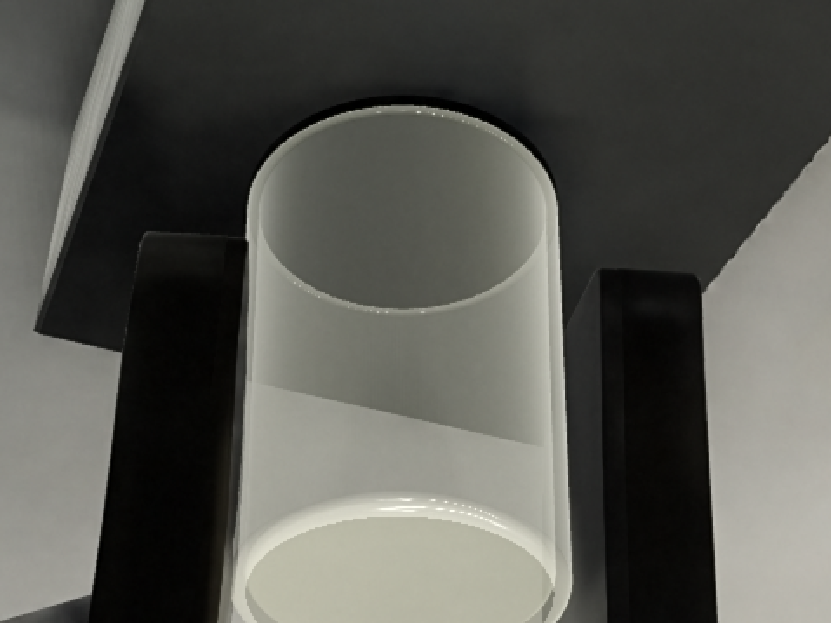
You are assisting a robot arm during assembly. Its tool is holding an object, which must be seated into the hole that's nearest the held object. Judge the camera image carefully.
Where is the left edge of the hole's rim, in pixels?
[247, 208]

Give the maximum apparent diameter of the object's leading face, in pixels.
309 px

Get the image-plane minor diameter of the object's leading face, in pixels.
210 px

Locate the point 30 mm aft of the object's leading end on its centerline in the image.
[401, 556]

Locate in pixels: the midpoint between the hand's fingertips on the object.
[407, 301]

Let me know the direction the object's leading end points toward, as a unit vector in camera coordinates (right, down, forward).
[0.01, -0.73, 0.68]

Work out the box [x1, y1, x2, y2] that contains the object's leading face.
[249, 102, 557, 314]

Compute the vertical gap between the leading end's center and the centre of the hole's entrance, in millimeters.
2.9 mm

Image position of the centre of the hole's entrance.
[402, 208]

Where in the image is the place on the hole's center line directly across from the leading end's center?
[402, 236]

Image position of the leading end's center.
[402, 216]

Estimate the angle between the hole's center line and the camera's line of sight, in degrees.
47°

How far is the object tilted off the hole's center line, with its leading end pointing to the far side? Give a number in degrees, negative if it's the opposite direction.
0

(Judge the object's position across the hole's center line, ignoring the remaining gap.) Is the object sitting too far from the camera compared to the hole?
No

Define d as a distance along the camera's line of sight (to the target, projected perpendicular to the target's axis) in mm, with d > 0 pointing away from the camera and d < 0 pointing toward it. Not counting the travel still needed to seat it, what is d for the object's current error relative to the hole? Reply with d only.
-2.3

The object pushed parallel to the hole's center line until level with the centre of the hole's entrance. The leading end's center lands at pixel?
[402, 188]
